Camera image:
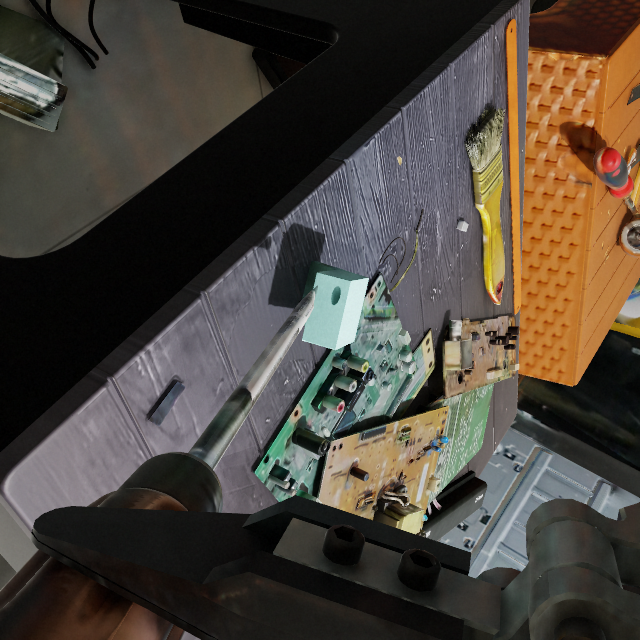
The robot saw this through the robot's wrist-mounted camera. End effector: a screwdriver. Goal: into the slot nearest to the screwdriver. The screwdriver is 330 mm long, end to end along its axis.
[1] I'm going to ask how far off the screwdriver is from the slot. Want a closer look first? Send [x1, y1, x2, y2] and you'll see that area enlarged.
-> [270, 220, 370, 320]
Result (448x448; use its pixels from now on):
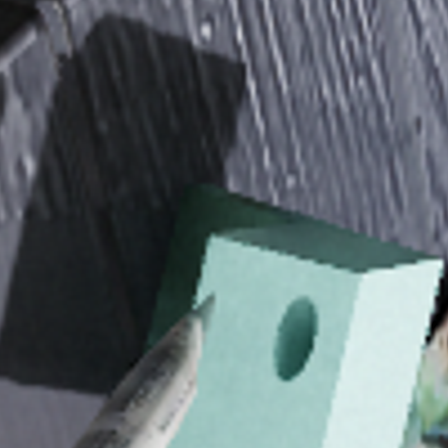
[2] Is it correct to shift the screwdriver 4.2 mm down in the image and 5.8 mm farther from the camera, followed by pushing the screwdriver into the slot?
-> Not yet. That move goes the wrong way. Swing the screwdriver's back end 10° up in the image and 9° farther from the camera, pivoting on its leading end. Shift the screwdriver 4.2 mm down in the image and 5.8 mm closer to the camera. Then slide it straight in.
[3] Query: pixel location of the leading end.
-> [208, 318]
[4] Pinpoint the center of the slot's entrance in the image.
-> [294, 339]
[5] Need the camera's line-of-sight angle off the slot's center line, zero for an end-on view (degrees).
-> 17°
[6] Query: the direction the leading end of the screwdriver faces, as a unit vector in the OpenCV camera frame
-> [0.13, -0.23, 0.97]
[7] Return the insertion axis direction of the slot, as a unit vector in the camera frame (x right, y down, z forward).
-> [0.31, -0.10, 0.94]
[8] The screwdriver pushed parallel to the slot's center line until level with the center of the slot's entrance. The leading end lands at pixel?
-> [238, 312]
